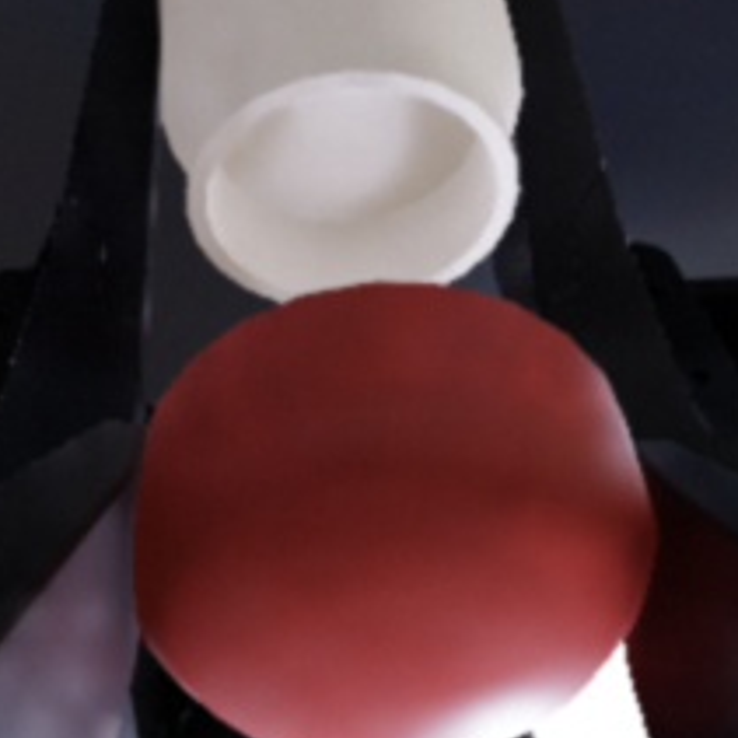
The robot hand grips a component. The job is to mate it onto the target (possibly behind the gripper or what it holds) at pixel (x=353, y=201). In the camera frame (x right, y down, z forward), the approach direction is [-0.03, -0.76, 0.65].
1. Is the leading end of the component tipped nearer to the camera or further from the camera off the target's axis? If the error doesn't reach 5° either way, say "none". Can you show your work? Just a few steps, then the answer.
Leading end at [385, 487]
10 mm back along its center line: [392, 571]
If it were straight, that would be at [395, 591]
The difference has a component of 15.5 px nearer to the camera
At about 5.89 px/mm, that's 15.5 / 5.89 = 2.6 mm
Its tail end leans asin(2.6 / 10) = 15° that way, so its leading end points further from the camera
So: Further

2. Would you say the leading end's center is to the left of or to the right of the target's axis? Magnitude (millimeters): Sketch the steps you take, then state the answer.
Leading end at [385, 487], target at [353, 201]
Gap along the axis ≈ 34.3 mm
Pushed straight on, it lands at [355, 202]
Its miss has a component of 1.7 px to the right
Scale that way ≈ 9.83 px/mm
Offset = 1.7 / 9.83 = 0.2 mm
So: 0.2 mm right

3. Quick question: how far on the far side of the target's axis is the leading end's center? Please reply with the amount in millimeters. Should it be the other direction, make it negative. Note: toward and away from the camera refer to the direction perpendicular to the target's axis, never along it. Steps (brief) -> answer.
Leading end at [385, 487], target at [353, 201]
Gap along the axis ≈ 34.3 mm
Pushed straight on, it lands at [355, 202]
Its miss has a component of 1.3 px further from the camera
Scale that way ≈ 6.96 px/mm
Offset = 1.3 / 6.96 = 0.2 mm
So: +0.2

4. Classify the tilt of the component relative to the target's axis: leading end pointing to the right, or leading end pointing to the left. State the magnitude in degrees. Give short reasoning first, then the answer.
Leading end at [385, 487]
10 mm back along its center line: [392, 571]
If it were straight, that would be at [395, 591]
The difference has a component of 1.0 px to the left
At about 12.49 px/mm, that's 1.0 / 12.49 = 0.1 mm
Its tail end leans asin(0.1 / 10) = 1° that way, so its leading end points to the right
So: 1° right
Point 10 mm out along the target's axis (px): [361, 274]
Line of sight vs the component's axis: 42°
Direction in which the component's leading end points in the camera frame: [0.02, -0.56, 0.83]
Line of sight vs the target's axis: 45°
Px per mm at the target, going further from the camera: 7.0
